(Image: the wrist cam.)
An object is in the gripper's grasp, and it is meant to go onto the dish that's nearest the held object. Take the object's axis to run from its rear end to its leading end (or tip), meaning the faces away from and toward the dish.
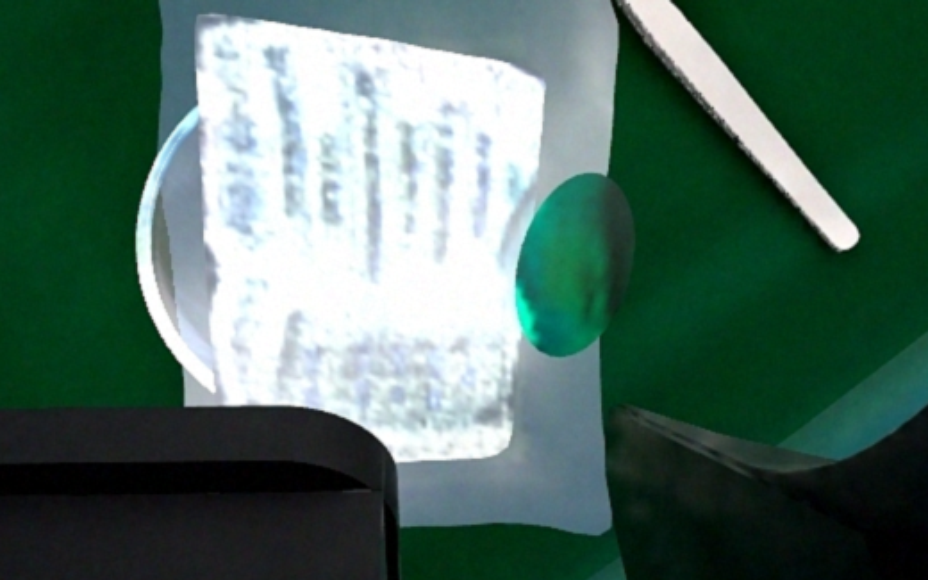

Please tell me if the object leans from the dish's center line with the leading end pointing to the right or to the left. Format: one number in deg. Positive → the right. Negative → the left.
-1
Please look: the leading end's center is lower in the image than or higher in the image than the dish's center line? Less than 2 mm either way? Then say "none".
none
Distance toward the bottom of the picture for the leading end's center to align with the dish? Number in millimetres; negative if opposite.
1
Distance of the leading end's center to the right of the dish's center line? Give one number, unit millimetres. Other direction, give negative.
14
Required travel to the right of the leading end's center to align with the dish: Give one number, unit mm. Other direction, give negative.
-14
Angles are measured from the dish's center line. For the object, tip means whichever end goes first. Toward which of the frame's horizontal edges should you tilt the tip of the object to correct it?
Toward the bottom edge
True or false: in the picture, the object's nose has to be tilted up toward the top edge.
False
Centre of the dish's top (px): (329,235)
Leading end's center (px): (396,183)
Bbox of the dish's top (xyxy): [135, 50, 522, 428]
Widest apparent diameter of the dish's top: 389 px
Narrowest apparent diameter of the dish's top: 375 px
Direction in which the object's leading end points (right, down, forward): [-0.04, -0.02, 1.00]
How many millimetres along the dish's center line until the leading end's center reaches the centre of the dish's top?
Can't tell exactly from nearly end-on: about 12 to 34 mm. A look from the side would help.
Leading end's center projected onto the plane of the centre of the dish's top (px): (402,229)
